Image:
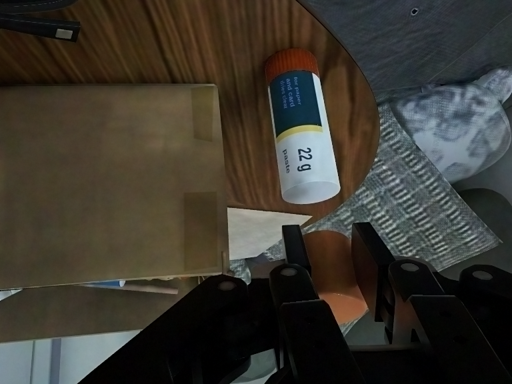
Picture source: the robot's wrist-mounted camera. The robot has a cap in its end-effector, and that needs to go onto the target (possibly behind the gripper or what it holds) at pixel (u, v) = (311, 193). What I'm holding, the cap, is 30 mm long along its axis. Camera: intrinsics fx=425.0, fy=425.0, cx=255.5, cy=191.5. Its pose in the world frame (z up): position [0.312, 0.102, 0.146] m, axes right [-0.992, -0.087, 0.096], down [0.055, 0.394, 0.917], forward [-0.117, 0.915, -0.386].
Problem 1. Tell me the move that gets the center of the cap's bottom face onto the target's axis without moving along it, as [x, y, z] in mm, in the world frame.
[0.1, -0.4, 0.0]
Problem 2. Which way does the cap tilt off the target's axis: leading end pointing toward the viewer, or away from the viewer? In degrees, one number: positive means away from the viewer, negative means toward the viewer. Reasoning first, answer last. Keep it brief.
If it were straight, the cap would be seen about 76° from end-on
It's seen about 54° from end-on
Its rear end leans 76 - 54 = 22° toward the viewer, so its leading end points away from the viewer
So: +22
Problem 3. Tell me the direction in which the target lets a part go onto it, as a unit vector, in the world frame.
[0.00, 0.00, -1.00]
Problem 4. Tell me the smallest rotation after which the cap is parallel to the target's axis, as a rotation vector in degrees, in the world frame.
[-22, -5, 0]
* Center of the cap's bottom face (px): [320, 250]
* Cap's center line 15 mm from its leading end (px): [325, 279]
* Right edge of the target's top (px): [340, 188]
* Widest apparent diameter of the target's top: 59 px
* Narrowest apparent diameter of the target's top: 21 px
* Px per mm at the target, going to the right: 2.2
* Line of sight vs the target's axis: 68°
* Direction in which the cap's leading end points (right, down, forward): [-0.03, -0.71, 0.71]
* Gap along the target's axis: 26.7 mm
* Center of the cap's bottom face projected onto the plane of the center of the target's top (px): [311, 193]
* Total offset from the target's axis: 0.4 mm
